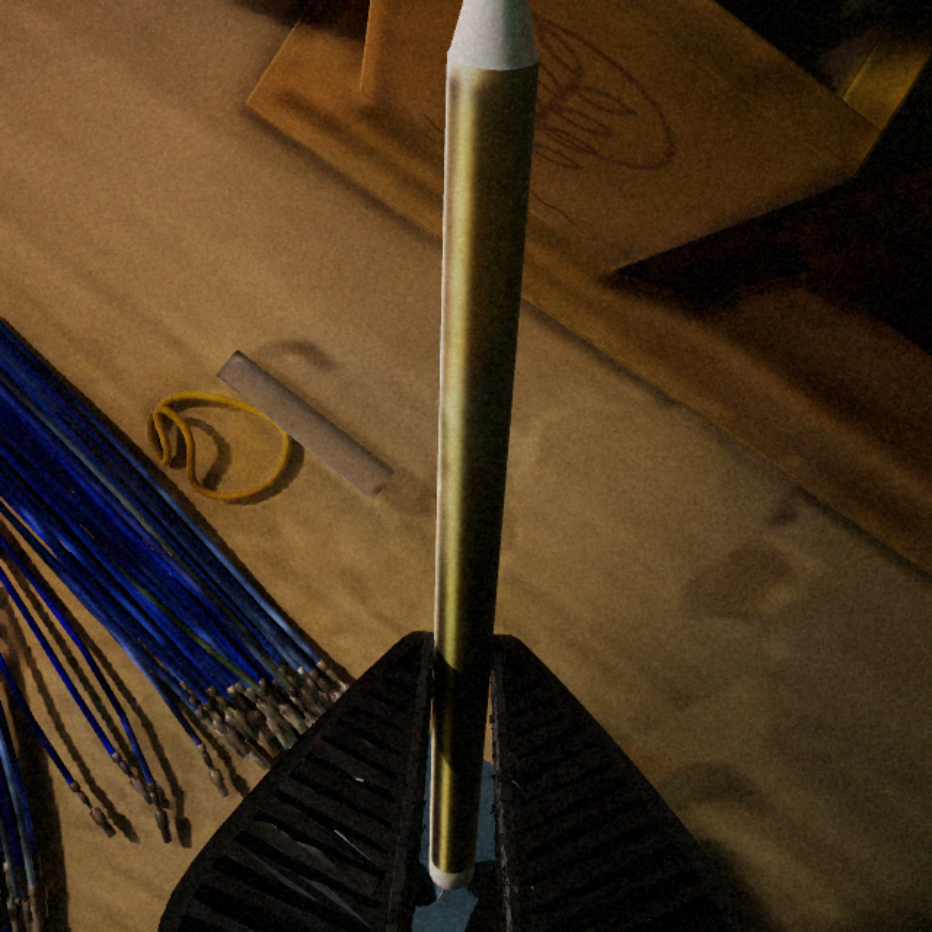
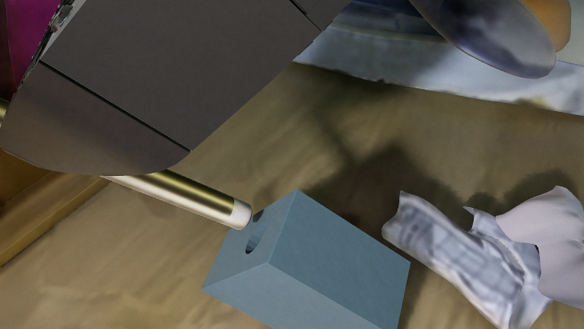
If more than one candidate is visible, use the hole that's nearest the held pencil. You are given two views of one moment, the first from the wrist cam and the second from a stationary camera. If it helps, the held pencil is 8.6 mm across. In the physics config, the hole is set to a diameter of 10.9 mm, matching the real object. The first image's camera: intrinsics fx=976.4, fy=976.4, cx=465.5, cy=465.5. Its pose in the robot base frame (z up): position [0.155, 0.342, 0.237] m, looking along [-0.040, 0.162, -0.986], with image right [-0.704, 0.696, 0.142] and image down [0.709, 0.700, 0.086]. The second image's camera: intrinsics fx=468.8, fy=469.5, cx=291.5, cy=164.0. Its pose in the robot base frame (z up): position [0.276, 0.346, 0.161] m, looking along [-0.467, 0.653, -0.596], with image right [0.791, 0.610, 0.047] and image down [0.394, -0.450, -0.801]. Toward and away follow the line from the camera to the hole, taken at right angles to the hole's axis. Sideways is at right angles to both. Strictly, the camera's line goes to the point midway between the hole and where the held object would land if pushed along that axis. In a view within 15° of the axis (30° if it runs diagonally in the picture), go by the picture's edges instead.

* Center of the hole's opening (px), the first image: x=417, y=879
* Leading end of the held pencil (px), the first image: x=451, y=870
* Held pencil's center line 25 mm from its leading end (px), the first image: x=455, y=797
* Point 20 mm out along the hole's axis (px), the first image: x=445, y=821
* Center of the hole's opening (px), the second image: x=255, y=238
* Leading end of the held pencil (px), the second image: x=245, y=217
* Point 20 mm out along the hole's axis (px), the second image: x=198, y=204
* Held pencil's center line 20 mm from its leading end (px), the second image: x=187, y=194
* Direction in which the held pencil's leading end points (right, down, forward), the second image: [0.78, 0.39, 0.49]
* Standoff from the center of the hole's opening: 4.9 mm
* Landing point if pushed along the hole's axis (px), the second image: x=258, y=225
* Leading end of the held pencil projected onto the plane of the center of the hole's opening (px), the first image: x=444, y=883
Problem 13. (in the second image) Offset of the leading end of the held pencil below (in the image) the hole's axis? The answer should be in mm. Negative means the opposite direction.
-3.7
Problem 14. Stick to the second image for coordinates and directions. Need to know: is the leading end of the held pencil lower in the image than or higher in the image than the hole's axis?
Higher
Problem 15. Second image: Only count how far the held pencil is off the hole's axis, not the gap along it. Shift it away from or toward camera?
Toward
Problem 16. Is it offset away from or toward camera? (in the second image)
Away
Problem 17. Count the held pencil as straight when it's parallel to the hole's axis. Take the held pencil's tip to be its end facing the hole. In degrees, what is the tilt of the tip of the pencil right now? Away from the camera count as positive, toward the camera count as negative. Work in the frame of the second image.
+12°
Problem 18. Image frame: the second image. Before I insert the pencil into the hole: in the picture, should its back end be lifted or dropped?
Lifted
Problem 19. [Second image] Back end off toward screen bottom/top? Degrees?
Toward screen bottom, 8°
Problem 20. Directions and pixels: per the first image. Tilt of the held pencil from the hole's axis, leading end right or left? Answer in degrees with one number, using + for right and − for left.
12
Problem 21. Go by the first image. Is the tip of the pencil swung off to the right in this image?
Yes.
